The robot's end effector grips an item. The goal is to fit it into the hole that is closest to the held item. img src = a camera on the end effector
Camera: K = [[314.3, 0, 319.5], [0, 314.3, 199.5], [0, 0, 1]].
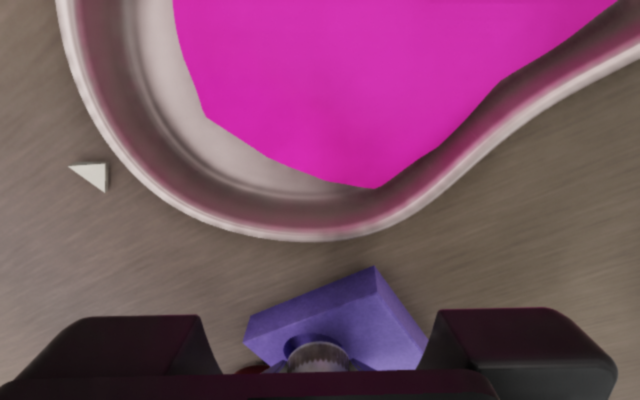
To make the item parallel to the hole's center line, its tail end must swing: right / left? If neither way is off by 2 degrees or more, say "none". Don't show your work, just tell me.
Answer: Left
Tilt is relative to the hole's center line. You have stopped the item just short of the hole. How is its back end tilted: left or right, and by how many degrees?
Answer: Right, 5°
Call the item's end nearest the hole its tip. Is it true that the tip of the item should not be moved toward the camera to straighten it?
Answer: No
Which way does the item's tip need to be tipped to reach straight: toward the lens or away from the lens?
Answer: Toward the lens, by 10°.
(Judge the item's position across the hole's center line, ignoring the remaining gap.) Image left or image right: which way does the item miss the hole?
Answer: Image right
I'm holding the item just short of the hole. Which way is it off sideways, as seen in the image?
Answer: Right.
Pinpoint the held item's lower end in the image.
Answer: [318, 364]
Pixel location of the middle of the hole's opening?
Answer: [314, 352]
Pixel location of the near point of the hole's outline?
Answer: [315, 333]
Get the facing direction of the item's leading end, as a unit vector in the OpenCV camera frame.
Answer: [-0.04, -0.38, 0.93]
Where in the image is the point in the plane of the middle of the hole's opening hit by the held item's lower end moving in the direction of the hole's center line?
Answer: [319, 353]
